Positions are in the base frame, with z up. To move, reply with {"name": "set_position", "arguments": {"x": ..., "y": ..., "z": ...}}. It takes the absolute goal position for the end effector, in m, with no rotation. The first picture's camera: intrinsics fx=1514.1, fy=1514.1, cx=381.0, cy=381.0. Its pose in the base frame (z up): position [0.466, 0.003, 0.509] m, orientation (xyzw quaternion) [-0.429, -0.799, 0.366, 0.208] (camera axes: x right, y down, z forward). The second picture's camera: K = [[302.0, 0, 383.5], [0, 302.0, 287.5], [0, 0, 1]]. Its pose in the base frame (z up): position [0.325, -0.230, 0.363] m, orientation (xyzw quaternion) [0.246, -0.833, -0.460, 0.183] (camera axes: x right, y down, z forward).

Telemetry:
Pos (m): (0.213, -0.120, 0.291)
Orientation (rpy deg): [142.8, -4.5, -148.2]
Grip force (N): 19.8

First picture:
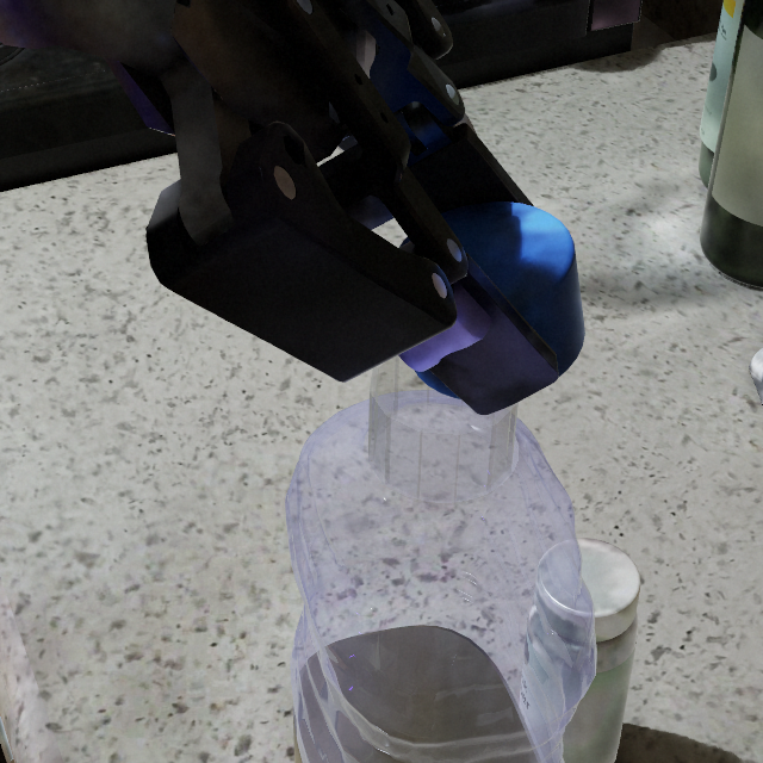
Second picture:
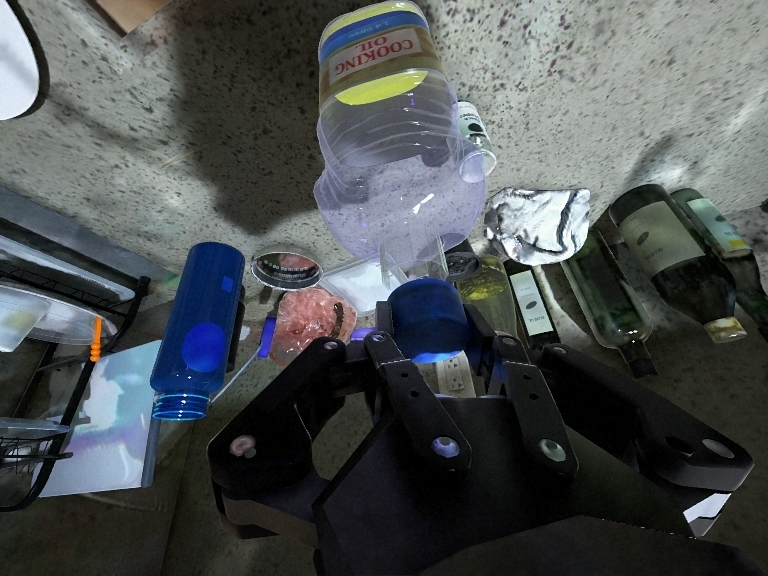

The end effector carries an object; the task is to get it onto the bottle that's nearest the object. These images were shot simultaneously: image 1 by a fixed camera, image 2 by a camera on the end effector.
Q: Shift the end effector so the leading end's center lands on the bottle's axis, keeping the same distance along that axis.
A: {"name": "set_position", "arguments": {"x": 0.223, "y": -0.128, "z": 0.291}}

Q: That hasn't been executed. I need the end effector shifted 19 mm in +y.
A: {"name": "set_position", "arguments": {"x": 0.213, "y": -0.101, "z": 0.291}}
